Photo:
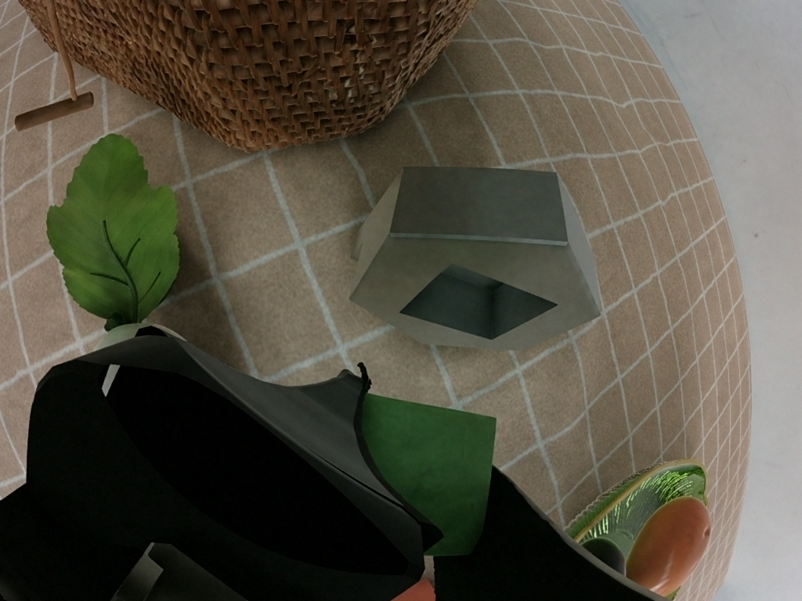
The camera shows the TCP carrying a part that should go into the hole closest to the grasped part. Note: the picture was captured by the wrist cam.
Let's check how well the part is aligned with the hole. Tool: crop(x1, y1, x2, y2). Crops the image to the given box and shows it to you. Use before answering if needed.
crop(170, 70, 660, 560)
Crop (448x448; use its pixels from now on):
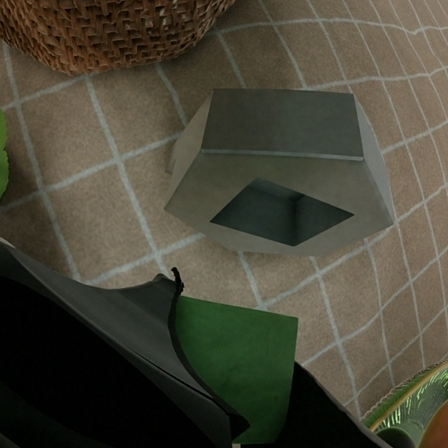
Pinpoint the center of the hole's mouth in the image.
(278, 218)
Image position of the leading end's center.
(214, 310)
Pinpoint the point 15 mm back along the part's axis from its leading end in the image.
(206, 362)
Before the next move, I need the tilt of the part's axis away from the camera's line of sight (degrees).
81°
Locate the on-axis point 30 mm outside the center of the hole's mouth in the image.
(271, 308)
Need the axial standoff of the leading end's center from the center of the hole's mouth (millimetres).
33.5 mm
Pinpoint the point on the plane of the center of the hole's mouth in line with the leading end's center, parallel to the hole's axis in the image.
(229, 205)
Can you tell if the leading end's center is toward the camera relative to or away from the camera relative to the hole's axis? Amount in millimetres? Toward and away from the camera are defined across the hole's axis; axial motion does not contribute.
Toward, 5.6 mm
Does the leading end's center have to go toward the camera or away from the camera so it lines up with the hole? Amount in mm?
Away, 5.6 mm
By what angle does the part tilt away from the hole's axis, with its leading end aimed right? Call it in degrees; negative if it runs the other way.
0
